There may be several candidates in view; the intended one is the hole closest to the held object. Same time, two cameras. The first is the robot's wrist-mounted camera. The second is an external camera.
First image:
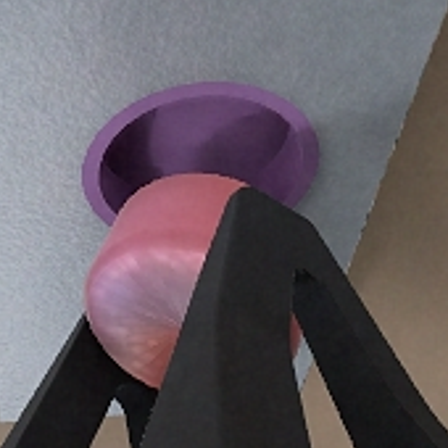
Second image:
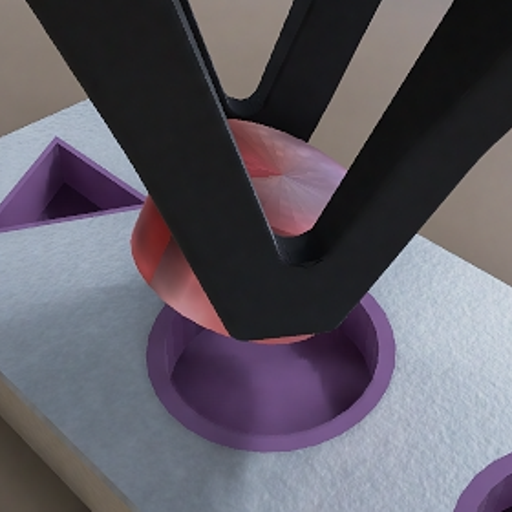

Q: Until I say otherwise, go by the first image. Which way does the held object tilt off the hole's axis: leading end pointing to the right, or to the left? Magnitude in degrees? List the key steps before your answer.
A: Leading end at (210, 257)
10 mm back along its center line: (197, 298)
If it were straight, that would be at (220, 308)
The difference has a component of 20.6 px to the left
At about 6.59 px/mm, that's 20.6 / 6.59 = 3.1 mm
Its back end leans asin(3.1 / 10) = 18° that way, so its leading end points to the right
Final answer: 18° right
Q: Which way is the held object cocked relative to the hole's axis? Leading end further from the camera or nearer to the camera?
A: further
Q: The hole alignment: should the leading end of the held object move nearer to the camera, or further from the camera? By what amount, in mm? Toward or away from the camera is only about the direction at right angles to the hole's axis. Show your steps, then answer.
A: The first image: leading end at (210, 257), hole at (201, 173)
The second image: leading end at (236, 266), hole at (272, 342)
Let g be the gap along the axis, d the offset away from the first image's camera, and s the offset to the right in the first image
s ≈ -1.0 mm
In the first image it looks 13.5 mm out along the axis: 0.72 g + 0.69 d = 13.5
In the second image it looks -5.8 mm across the axis (right is positive): -0.88 d - 0.47 s = -5.8
Solving: g = 11.9 mm, d = 7.1 mm
Final answer: 7.1 mm nearer
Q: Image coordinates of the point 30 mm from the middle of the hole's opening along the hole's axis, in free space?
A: (230, 325)
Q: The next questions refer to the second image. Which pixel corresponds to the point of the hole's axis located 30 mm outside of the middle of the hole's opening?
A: (277, 190)
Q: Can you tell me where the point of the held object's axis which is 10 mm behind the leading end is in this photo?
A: (262, 214)
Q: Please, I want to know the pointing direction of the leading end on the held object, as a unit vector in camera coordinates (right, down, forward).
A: [-0.42, 0.81, 0.42]
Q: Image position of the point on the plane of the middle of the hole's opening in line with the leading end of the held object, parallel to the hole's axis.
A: (236, 320)
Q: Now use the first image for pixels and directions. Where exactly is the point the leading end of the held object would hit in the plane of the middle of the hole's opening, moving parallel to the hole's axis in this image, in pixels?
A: (201, 203)
